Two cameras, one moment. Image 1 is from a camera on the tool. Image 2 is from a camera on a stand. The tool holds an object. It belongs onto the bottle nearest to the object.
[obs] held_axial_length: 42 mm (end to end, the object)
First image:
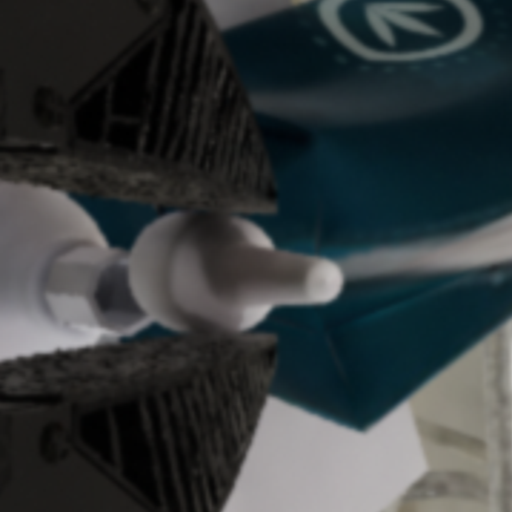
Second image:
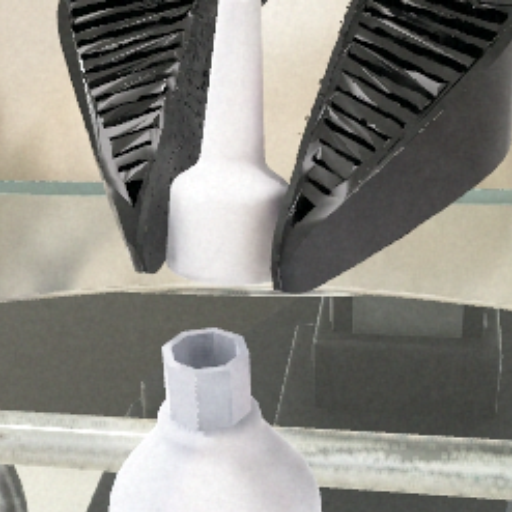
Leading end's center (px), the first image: [186, 271]
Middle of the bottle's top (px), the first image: [125, 293]
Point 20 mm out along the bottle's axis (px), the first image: [206, 301]
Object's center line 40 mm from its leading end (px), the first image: [317, 280]
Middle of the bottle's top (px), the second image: [205, 349]
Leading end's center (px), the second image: [227, 270]
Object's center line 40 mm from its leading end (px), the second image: [239, 8]
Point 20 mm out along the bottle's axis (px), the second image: [198, 241]
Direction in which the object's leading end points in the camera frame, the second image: [-0.03, 0.95, 0.32]
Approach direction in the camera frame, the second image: [0.07, 0.86, 0.50]
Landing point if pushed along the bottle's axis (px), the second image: [231, 352]
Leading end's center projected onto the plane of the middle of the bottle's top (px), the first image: [125, 266]
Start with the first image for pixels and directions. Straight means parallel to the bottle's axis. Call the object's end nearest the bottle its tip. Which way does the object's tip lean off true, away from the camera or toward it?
Away
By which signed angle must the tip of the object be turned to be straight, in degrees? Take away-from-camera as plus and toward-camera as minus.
-13.2°
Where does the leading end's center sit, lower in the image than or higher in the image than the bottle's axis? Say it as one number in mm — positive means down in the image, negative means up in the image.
-4.4
